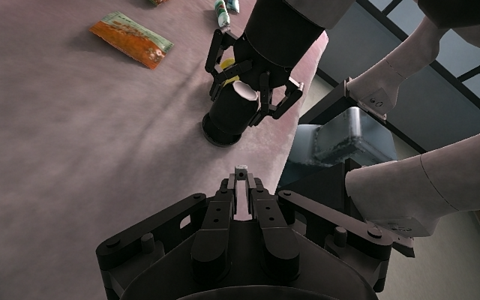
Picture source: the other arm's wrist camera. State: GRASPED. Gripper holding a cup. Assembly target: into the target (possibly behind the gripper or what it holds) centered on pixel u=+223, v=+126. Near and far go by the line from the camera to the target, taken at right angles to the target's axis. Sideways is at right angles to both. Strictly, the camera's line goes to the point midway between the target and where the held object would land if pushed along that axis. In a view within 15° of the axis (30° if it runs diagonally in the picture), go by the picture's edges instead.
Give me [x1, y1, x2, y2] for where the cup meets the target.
[170, 70, 270, 170]
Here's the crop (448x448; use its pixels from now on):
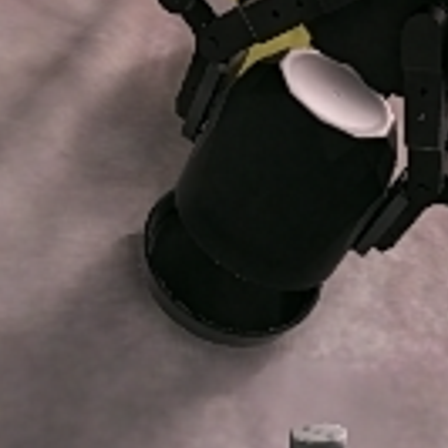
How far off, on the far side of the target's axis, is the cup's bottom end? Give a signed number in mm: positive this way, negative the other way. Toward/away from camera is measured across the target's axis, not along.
5
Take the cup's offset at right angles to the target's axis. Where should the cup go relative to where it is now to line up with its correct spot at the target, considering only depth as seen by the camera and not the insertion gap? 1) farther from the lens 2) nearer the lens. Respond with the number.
2
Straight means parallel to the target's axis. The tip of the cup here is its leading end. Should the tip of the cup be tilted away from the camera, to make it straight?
Yes
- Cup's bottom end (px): [261, 219]
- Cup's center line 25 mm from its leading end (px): [286, 177]
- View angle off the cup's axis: 51°
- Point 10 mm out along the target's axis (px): [244, 241]
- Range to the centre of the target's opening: 32.3 cm
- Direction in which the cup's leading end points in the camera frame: [-0.46, 0.54, 0.71]
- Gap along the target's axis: 22 mm
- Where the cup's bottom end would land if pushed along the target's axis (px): [244, 248]
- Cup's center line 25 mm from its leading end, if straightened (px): [282, 182]
